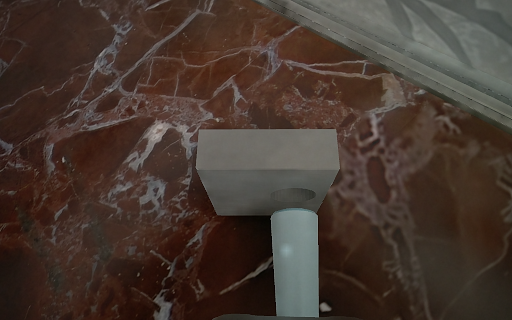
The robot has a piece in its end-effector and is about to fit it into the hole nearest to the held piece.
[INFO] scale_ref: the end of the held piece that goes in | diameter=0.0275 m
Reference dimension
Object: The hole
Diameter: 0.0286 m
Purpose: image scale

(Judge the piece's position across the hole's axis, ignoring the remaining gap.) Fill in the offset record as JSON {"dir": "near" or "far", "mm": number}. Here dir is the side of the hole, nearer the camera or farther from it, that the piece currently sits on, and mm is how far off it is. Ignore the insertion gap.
{"dir": "near", "mm": 6.0}

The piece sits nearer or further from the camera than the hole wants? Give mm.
Nearer, 6.0 mm.

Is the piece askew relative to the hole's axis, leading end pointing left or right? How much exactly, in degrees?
0°

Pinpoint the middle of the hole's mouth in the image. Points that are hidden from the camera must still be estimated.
(293,195)

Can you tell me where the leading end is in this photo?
(293,212)

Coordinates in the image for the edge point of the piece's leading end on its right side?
(315,212)

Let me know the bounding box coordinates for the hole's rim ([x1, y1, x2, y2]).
[270, 188, 316, 202]

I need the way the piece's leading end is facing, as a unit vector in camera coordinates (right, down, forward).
[0.01, -0.90, 0.44]

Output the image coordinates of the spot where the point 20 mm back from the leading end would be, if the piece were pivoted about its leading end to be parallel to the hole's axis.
(295,246)

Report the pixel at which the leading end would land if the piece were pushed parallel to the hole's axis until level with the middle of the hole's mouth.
(293,192)
